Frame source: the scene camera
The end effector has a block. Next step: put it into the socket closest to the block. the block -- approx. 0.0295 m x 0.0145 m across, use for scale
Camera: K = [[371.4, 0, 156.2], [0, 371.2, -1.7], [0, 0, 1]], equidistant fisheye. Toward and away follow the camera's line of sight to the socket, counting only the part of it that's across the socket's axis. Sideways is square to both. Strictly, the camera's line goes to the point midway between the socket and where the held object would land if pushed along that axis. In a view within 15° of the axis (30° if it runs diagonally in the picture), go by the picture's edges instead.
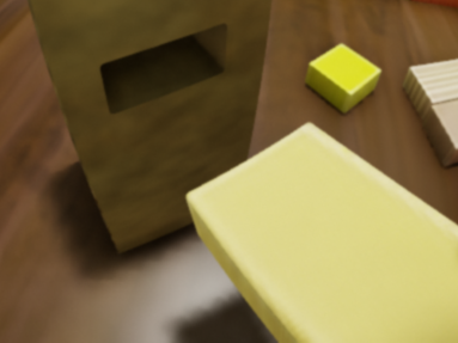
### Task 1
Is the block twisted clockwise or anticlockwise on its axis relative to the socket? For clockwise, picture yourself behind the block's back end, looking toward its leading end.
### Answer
Anticlockwise
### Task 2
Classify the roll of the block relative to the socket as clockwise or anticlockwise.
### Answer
Anticlockwise
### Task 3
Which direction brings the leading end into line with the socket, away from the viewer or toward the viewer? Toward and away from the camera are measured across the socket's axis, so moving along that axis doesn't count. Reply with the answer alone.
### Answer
Toward
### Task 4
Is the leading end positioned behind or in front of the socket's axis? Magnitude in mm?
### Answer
12 mm behind
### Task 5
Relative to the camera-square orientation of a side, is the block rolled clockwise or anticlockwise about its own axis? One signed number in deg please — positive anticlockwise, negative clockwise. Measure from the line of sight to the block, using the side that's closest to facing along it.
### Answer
-22.0
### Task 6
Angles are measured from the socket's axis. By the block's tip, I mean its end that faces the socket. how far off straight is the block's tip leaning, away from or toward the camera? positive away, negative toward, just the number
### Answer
+12.0°
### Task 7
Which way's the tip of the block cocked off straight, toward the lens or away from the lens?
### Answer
Away
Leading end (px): (254, 178)
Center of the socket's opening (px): (168, 69)
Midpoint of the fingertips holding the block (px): (442, 303)
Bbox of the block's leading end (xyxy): [182, 119, 309, 232]
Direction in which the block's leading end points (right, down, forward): [-0.38, -0.24, 0.89]
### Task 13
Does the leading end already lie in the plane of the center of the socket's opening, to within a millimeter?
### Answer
No
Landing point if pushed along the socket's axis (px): (189, 95)
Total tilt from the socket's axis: 12.9 degrees
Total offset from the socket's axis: 12 mm
